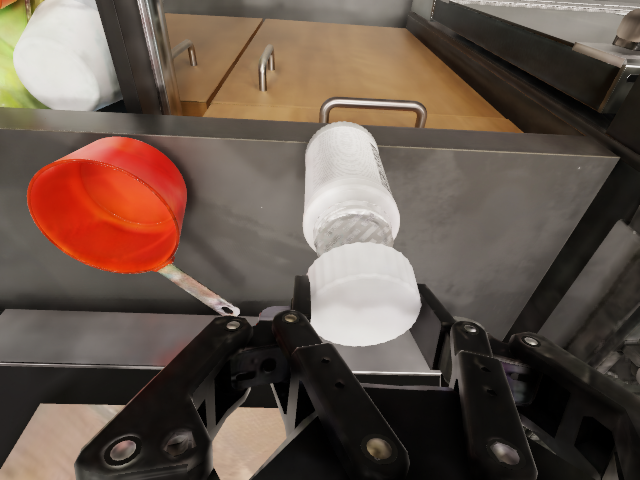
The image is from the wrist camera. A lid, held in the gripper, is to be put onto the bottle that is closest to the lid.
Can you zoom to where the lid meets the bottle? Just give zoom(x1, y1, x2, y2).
zoom(280, 180, 470, 370)
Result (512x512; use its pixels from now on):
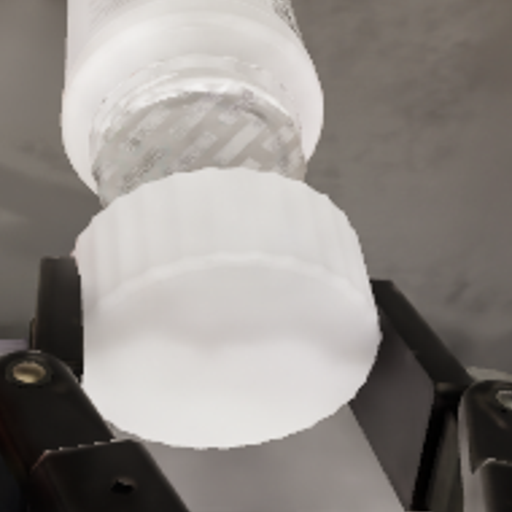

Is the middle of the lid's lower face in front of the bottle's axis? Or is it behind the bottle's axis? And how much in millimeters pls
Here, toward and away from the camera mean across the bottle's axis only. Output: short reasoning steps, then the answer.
Leading end at (212, 275), bottle at (198, 172)
Gap along the axis ≈ 22.0 mm
Pushed straight on, it lands at (201, 192)
Its miss has a component of 20.0 px away from the viewer
Scale that way ≈ 3.91 px/mm
Offset = 20.0 / 3.91 = 5.1 mm
=> Behind, 5.1 mm

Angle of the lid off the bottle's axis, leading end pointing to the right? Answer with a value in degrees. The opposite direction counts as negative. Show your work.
Leading end at (212, 275)
10 mm back along its center line: (218, 320)
If it were straight, that would be at (218, 319)
The difference has a component of 0.2 px to the right
At about 5.98 px/mm, that's 0.2 / 5.98 = 0.0 mm
Its rear end leans asin(0.0 / 10) = 0° that way
=> 0
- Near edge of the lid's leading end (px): (197, 167)
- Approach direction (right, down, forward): [-0.02, -0.64, 0.77]
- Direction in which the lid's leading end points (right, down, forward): [-0.02, -0.66, 0.75]
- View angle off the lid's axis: 48 deg
